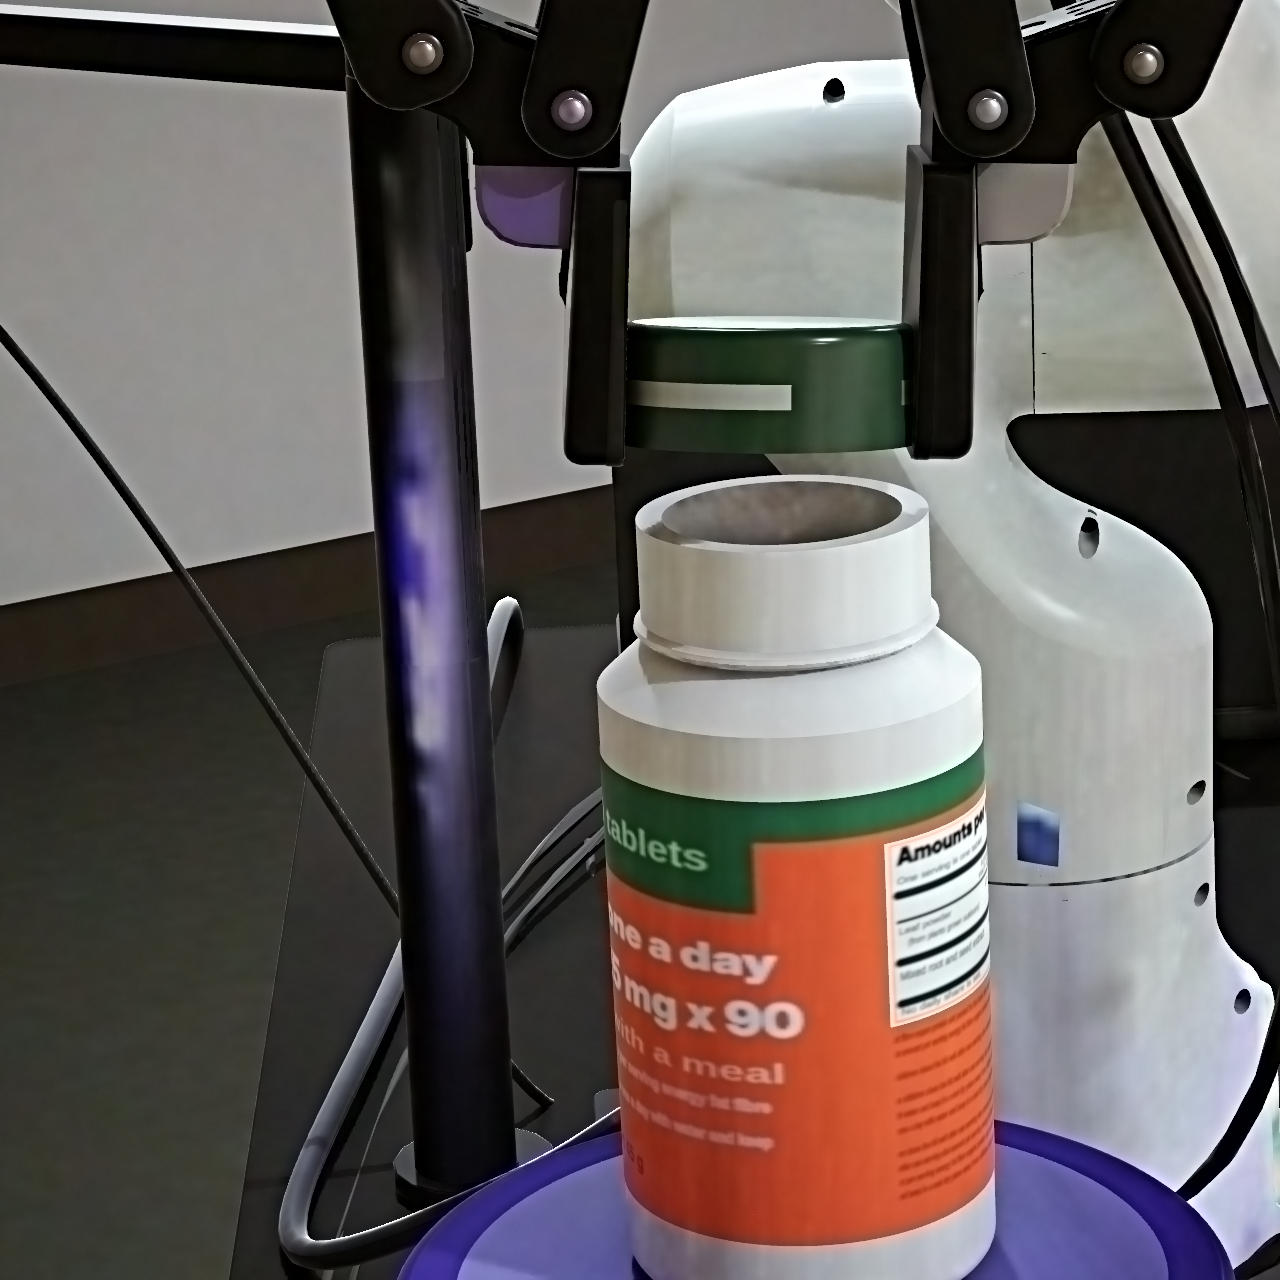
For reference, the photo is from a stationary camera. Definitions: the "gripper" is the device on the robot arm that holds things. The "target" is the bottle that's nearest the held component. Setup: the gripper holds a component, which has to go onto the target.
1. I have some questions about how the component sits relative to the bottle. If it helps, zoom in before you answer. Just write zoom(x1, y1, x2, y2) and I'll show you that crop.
zoom(450, 120, 1080, 750)
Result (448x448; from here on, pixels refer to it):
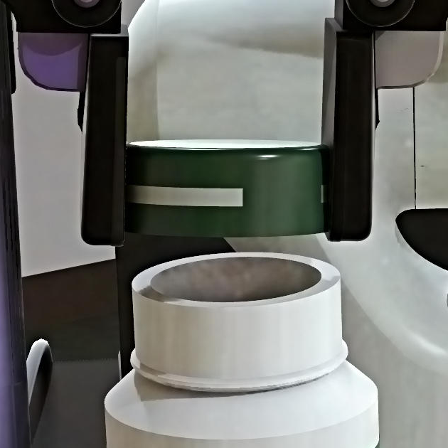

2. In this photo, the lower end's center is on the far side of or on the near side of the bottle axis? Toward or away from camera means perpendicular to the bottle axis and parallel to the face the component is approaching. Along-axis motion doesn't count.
Near side

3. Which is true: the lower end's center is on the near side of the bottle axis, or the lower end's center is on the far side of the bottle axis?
Near side

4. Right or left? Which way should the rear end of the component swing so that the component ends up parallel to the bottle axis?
Left

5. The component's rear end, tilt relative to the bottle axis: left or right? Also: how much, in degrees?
3° right

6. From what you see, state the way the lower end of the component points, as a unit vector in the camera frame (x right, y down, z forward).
[0.00, 0.99, 0.13]

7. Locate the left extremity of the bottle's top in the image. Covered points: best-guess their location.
(130, 283)

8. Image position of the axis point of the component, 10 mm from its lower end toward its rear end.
(224, 172)

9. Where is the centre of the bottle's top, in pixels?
(235, 278)

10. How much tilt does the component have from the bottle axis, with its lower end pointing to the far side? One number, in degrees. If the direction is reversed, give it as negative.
-10

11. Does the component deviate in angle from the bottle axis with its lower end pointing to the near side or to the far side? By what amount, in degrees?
10° to the near side

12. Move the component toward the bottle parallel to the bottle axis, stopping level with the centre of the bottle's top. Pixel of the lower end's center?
(226, 284)

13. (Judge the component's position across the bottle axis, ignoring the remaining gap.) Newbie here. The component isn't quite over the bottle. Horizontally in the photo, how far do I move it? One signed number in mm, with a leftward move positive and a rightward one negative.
-1.6 mm

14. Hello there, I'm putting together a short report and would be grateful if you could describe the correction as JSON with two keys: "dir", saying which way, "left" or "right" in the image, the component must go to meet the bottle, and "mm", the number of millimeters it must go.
{"dir": "right", "mm": 1.6}

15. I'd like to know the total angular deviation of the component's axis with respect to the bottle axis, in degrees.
10
